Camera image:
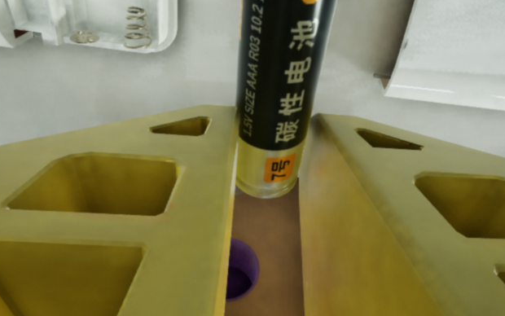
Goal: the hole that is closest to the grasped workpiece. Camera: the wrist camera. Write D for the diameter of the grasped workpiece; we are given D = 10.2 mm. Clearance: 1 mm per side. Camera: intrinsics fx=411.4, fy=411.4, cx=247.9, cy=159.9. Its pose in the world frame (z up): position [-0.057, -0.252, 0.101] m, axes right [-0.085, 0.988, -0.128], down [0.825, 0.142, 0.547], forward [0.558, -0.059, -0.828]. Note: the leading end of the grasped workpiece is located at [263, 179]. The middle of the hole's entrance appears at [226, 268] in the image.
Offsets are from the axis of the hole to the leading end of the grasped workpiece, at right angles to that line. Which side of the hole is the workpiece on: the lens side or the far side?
the far side

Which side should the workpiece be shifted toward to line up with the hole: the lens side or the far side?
the lens side

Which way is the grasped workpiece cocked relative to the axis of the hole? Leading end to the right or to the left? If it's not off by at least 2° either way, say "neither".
neither

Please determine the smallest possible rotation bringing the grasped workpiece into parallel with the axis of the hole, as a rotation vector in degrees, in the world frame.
[0, 9, 0]

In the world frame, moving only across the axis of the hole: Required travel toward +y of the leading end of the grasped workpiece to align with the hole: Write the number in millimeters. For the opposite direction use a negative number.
-5.1

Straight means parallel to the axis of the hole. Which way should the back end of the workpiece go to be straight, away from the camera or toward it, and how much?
Toward the camera, 9 degrees.

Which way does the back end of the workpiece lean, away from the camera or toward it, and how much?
Away from the camera, 9 degrees.

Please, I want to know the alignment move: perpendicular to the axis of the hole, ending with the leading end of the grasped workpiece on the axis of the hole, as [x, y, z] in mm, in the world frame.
[2.0, -5.1, 5.3]

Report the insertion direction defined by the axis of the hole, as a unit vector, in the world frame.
[0.94, 0.00, -0.35]
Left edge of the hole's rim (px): [196, 266]
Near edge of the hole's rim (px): [224, 298]
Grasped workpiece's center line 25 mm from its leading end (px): [283, 35]
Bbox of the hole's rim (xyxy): [196, 240, 256, 298]
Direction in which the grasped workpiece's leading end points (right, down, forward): [-0.07, 0.70, 0.72]
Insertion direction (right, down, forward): [-0.03, 0.58, 0.82]
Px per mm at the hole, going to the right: 5.0
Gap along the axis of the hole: 25.8 mm
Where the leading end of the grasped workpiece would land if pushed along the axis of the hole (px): [255, 246]
